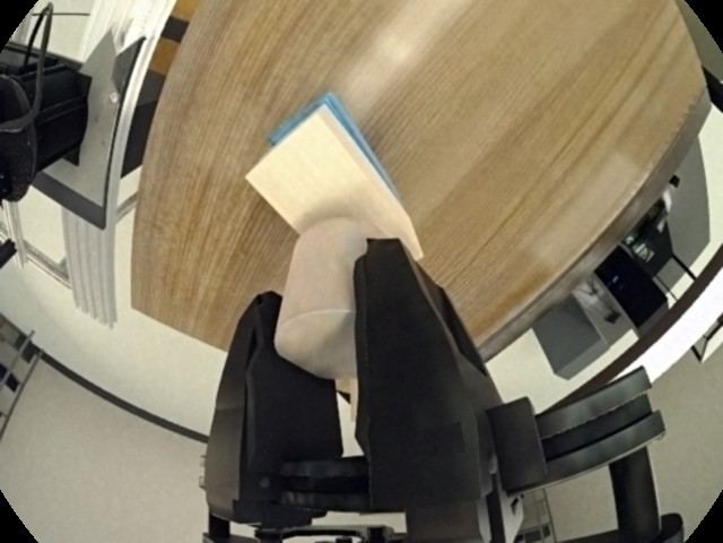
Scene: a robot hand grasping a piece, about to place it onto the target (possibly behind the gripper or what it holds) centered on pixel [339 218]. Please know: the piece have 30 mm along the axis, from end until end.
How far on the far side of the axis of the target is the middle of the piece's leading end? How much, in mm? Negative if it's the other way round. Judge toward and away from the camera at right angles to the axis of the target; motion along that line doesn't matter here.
5.0

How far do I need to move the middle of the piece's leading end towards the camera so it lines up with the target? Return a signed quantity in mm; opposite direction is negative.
5.0

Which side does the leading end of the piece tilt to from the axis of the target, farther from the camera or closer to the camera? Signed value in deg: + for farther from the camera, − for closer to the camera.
-5

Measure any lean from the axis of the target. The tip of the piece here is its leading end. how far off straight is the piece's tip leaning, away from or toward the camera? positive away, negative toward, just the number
-5°

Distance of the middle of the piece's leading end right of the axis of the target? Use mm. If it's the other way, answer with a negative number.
1.9

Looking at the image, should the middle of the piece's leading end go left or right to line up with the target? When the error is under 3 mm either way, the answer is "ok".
ok

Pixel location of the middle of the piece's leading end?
(344, 258)

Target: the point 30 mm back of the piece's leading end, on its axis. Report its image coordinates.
(340, 352)

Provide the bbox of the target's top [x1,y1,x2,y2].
[241, 112, 425, 295]

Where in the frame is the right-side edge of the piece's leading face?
(394, 261)

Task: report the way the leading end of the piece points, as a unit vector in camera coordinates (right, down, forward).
[-0.01, -0.69, 0.72]

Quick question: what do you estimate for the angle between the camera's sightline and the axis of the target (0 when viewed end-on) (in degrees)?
28 degrees

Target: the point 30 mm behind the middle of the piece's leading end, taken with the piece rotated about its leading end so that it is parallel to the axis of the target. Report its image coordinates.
(342, 344)

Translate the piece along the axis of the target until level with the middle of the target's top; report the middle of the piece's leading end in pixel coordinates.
(345, 232)
